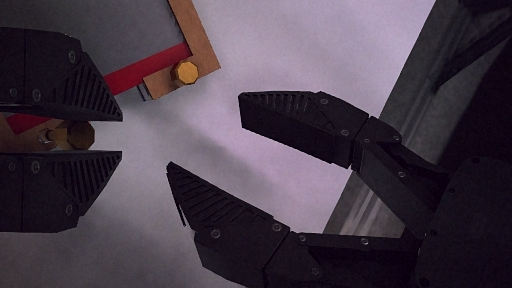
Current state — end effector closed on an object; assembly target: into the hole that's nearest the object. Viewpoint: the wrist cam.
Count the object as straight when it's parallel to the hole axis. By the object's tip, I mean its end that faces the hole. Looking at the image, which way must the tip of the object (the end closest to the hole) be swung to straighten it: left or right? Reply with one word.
right
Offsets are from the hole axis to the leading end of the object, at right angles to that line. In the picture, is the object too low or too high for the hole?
It's too high in the picture.
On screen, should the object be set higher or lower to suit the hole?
lower
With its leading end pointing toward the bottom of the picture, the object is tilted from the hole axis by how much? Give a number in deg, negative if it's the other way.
1
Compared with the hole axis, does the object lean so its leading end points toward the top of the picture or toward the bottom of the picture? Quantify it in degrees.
down, 1°
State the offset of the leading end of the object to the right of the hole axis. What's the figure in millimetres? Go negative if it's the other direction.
-2.0
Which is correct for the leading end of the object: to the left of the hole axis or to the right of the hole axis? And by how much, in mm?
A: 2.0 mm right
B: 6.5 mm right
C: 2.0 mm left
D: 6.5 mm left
C
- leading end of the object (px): (43, 135)
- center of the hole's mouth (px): (46, 136)
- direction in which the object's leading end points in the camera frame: [-0.82, -0.01, 0.57]
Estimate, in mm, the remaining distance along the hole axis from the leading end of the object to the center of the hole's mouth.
Unclear when looking along the axis: roughly 0 to 14 mm. A side view would settle it.
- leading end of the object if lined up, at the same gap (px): (47, 137)
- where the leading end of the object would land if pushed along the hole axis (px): (42, 134)
